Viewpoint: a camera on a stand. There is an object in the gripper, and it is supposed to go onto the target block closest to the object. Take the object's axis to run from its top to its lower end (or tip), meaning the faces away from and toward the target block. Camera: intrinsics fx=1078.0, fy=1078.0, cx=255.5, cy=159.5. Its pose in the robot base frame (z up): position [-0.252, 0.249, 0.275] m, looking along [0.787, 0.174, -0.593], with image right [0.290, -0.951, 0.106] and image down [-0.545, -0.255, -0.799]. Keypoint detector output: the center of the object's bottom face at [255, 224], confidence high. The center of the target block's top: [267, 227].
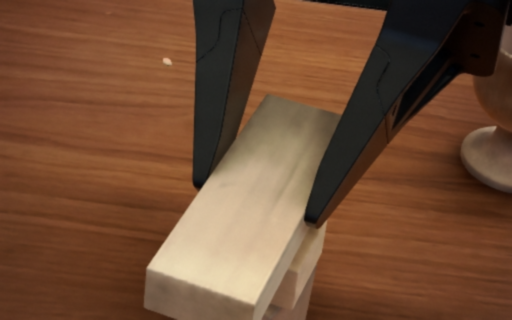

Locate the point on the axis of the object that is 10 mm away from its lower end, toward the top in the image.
[259, 197]
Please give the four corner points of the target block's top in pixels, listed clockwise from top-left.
[238, 184], [330, 214], [298, 273], [200, 240]
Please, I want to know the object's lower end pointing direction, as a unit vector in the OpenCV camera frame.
[-0.11, 0.79, 0.60]
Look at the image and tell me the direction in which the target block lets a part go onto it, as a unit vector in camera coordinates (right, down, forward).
[-0.11, 0.80, 0.59]
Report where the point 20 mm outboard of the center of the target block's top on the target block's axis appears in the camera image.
[275, 172]
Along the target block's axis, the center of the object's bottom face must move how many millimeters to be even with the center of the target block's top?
4.0 mm
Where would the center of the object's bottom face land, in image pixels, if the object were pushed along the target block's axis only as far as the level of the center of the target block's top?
[254, 235]
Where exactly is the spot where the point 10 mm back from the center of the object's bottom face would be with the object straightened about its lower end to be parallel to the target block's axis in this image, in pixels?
[259, 197]
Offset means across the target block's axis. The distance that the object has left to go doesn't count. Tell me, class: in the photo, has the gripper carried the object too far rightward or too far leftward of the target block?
It has carried it too far leftward.
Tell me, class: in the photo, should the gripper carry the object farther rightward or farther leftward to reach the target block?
It should carry it farther rightward.
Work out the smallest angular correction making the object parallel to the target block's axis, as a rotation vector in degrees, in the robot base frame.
[0, 0, 0]
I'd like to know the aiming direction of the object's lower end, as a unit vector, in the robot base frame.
[0.01, 0.00, -1.00]
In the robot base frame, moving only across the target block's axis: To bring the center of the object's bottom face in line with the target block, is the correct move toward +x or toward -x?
+x
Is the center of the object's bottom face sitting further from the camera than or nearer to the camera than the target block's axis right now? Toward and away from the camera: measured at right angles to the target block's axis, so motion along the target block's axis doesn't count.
nearer
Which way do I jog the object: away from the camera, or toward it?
away
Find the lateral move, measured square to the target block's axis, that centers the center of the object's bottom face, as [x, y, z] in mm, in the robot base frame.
[5.0, -2.4, 0.0]
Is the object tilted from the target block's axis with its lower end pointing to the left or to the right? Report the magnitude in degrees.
0°
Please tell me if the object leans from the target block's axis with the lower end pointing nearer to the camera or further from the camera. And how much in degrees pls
0°
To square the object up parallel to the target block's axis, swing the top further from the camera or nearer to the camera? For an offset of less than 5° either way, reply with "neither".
neither
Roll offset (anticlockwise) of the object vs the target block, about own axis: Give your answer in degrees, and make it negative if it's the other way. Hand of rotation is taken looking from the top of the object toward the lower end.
1
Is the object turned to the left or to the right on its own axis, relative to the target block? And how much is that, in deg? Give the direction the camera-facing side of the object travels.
right, 1°
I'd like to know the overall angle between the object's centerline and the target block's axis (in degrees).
0°
